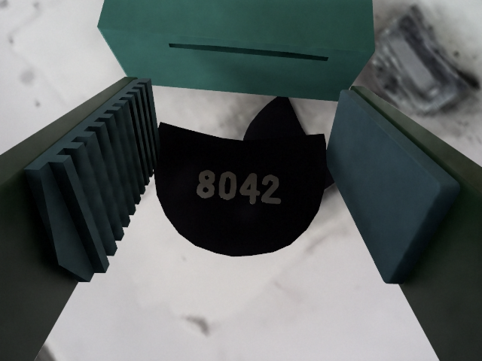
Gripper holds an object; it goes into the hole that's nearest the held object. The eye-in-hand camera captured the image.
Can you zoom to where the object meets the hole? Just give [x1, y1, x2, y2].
[90, 0, 380, 290]
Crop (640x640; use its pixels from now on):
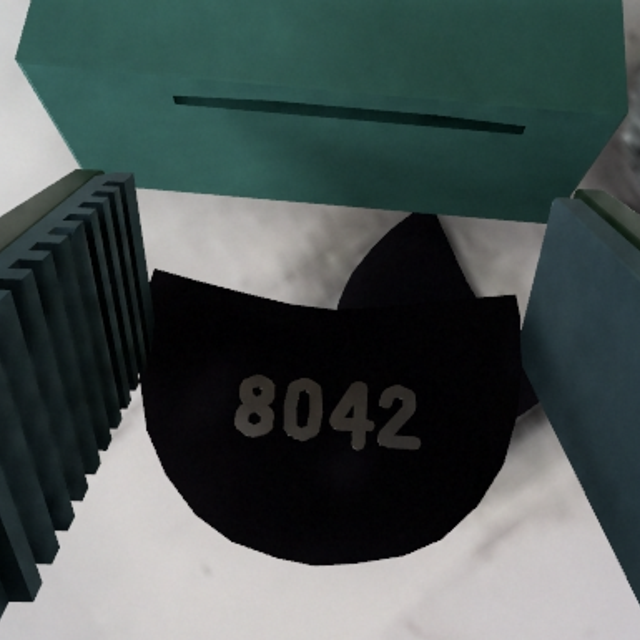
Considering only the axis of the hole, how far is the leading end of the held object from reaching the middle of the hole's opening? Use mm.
27.3 mm
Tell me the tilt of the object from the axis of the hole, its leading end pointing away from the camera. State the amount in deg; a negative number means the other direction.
1
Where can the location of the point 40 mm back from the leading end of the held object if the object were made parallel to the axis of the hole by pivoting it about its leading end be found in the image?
(310, 564)
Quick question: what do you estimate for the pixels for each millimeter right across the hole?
6.5
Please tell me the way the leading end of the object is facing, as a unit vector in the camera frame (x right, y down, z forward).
[0.08, -0.96, 0.28]
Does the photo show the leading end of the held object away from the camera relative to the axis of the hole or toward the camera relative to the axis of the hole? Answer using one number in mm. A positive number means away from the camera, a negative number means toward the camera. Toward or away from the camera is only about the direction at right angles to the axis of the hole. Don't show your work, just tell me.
1.9
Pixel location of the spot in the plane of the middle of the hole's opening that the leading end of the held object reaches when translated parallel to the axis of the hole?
(350, 122)
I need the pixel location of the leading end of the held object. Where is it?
(336, 280)
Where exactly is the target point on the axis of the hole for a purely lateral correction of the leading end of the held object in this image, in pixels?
(334, 274)
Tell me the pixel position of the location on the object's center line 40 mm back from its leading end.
(311, 564)
